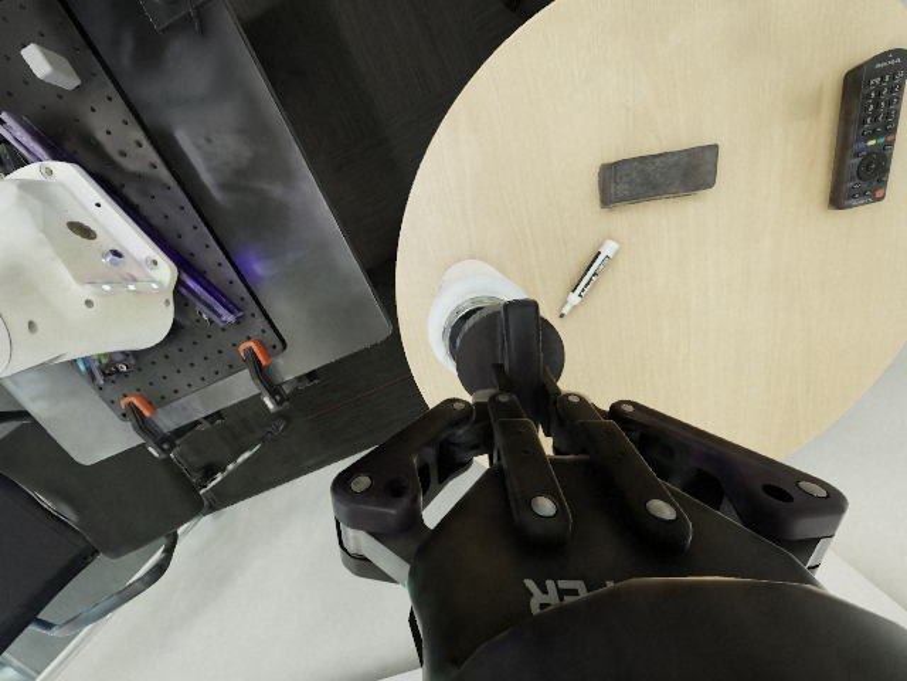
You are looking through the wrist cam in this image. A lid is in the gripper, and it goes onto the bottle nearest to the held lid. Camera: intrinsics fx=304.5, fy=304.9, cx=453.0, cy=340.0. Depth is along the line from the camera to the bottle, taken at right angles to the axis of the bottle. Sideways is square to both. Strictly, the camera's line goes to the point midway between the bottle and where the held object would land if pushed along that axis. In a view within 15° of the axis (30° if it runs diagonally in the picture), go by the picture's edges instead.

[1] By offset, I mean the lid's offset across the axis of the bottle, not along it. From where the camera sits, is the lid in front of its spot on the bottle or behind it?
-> behind

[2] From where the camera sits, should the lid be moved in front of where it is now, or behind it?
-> in front

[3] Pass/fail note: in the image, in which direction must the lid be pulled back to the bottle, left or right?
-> Left

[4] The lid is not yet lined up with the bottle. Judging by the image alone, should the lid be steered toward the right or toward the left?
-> Toward the left
